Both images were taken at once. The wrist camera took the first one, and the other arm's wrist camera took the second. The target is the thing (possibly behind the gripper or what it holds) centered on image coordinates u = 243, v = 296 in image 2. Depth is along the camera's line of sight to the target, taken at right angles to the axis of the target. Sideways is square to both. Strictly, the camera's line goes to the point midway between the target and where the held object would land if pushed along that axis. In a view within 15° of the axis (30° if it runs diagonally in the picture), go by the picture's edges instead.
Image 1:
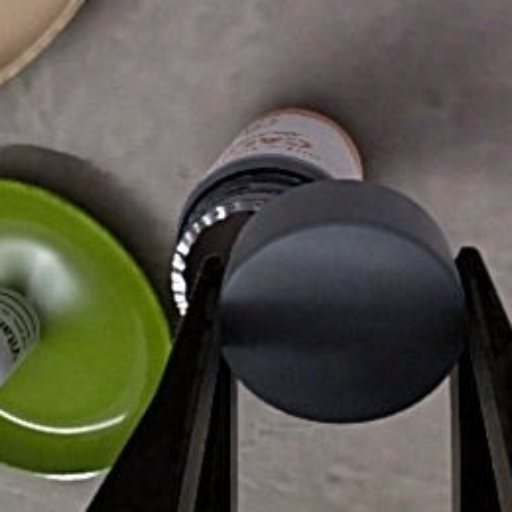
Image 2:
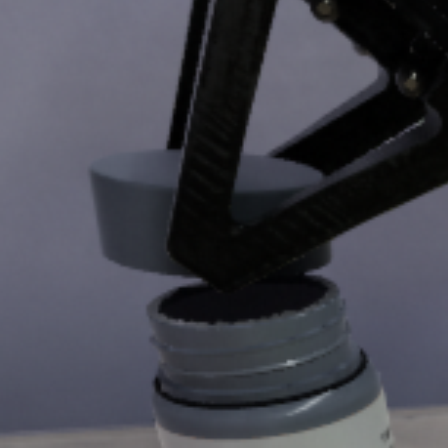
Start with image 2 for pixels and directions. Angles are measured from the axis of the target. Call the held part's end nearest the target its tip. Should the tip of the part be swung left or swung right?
It should be swung right.

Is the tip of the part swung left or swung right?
It's swung left.

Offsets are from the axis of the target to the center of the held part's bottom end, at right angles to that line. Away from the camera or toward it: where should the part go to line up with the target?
Toward it

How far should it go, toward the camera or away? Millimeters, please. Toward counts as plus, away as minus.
+18.7 mm

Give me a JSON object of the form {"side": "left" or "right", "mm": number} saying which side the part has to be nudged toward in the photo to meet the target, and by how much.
{"side": "right", "mm": 2.6}
